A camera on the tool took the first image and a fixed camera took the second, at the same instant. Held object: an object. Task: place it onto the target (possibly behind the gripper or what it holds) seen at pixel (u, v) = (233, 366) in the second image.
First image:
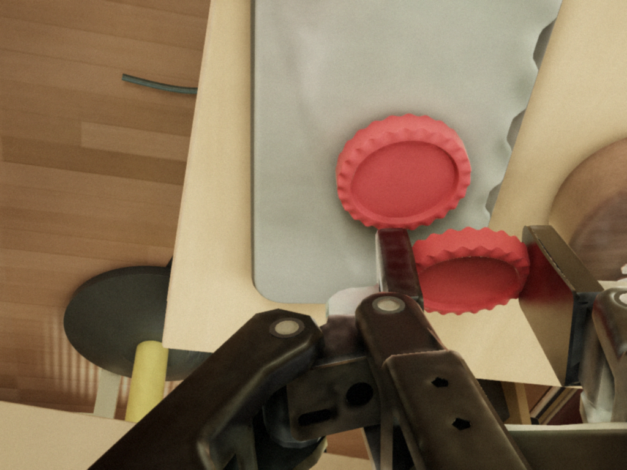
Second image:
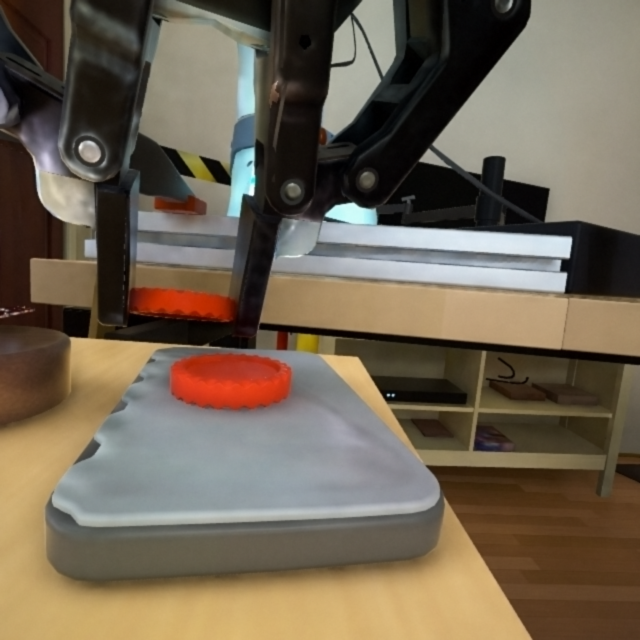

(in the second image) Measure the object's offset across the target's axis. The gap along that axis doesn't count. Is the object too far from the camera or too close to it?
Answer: Too far from the camera, by 16 mm.
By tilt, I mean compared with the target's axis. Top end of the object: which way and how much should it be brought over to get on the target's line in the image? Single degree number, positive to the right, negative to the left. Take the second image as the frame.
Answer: -2°
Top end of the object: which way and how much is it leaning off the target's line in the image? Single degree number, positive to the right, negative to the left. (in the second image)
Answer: 2°
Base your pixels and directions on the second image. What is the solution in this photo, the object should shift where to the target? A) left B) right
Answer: B
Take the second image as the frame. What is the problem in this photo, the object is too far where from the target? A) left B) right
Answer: A
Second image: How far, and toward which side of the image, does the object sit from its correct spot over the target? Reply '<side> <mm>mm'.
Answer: left 15mm
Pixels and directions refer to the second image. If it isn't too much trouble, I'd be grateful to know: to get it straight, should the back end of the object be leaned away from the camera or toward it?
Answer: Toward
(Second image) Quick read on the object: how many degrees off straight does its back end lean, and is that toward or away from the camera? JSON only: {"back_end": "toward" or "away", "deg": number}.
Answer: {"back_end": "away", "deg": 11}
